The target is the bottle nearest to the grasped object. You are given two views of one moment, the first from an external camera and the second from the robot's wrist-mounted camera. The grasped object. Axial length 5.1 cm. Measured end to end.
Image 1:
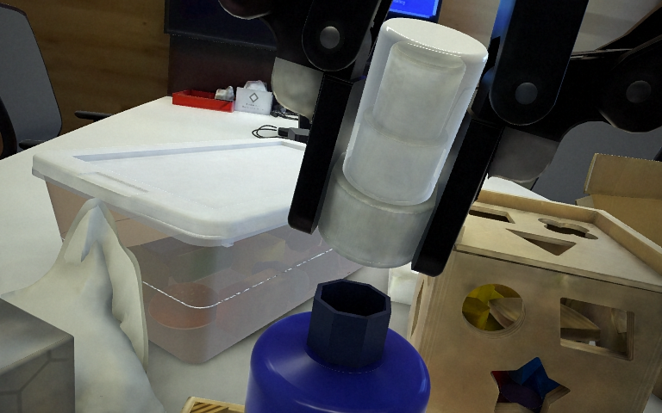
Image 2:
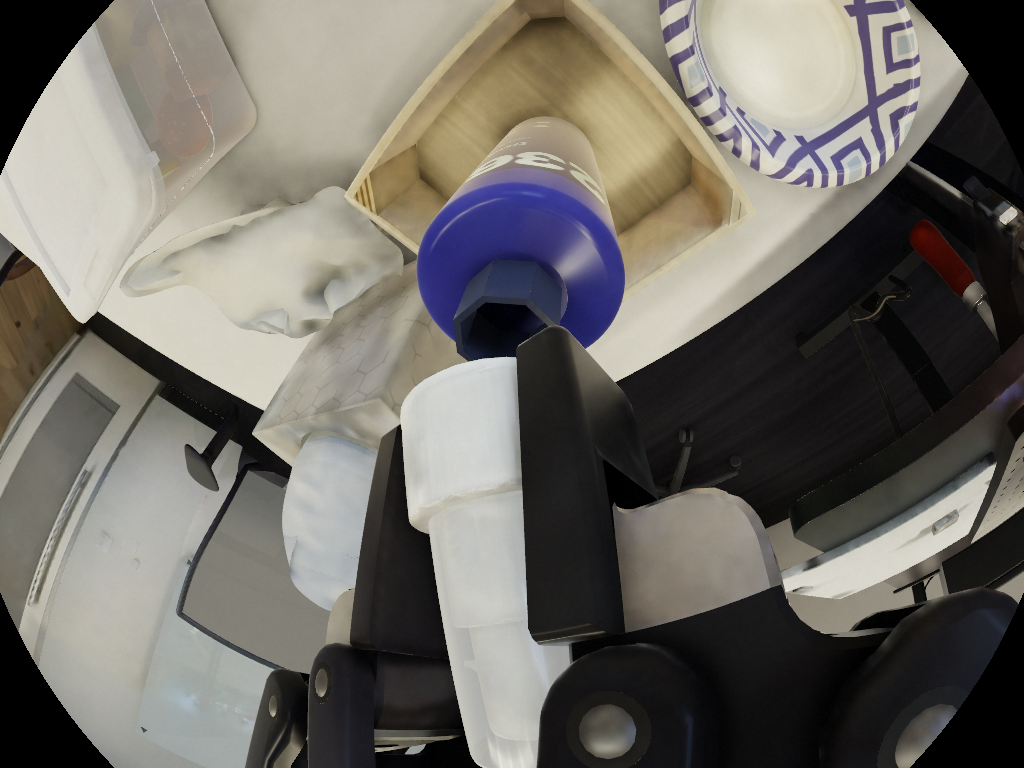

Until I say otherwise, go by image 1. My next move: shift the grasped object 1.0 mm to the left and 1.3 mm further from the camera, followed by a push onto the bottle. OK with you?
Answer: No. That move goes the wrong way. Tilt the grasped object's rear end 6° to the left and 19° further from the camera, pivoting on its leading end. Shift the grasped object 1.0 mm to the left and 1.3 mm nearer to the camera. Then guide it straight on.
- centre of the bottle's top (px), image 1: (353, 297)
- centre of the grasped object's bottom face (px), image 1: (369, 230)
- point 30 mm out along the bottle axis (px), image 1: (372, 191)
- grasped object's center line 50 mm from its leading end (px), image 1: (434, 40)
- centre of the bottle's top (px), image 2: (505, 341)
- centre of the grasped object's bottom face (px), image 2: (487, 410)
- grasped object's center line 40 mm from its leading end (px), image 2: (539, 673)
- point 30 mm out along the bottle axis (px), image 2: (477, 475)
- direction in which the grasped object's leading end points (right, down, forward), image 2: [-0.19, -0.82, 0.54]
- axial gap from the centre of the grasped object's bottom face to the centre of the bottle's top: 19.1 mm
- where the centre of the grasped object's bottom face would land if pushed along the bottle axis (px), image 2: (504, 334)
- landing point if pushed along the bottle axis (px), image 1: (357, 295)
